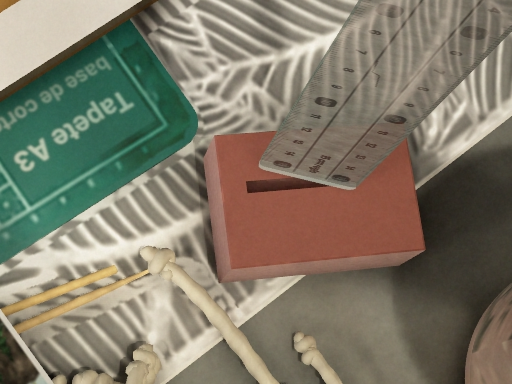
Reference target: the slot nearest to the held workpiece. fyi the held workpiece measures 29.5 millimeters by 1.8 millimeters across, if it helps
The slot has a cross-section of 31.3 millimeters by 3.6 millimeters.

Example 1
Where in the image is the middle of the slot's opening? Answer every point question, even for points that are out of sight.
(298, 182)
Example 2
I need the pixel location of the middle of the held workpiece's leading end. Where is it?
(305, 176)
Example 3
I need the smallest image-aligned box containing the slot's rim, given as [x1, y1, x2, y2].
[245, 172, 349, 193]
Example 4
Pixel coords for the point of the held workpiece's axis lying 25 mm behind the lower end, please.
(326, 150)
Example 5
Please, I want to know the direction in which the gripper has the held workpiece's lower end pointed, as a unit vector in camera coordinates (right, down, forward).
[-0.18, 0.27, 0.95]
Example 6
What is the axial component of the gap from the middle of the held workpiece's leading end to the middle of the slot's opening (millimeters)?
3
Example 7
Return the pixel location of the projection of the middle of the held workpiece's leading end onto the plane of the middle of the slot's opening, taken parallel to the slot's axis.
(303, 179)
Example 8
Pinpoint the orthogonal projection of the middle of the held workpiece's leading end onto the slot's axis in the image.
(300, 180)
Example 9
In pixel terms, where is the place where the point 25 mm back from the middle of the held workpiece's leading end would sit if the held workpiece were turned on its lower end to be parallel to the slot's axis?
(326, 153)
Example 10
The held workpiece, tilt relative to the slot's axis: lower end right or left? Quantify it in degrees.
0 degrees
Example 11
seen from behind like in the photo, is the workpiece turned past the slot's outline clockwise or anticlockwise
clockwise
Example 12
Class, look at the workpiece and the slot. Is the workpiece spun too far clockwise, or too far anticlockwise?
clockwise
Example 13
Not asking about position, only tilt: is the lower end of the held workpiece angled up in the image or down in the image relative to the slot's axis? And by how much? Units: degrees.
1 degree down
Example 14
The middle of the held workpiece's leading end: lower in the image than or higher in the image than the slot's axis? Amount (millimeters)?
1 mm higher
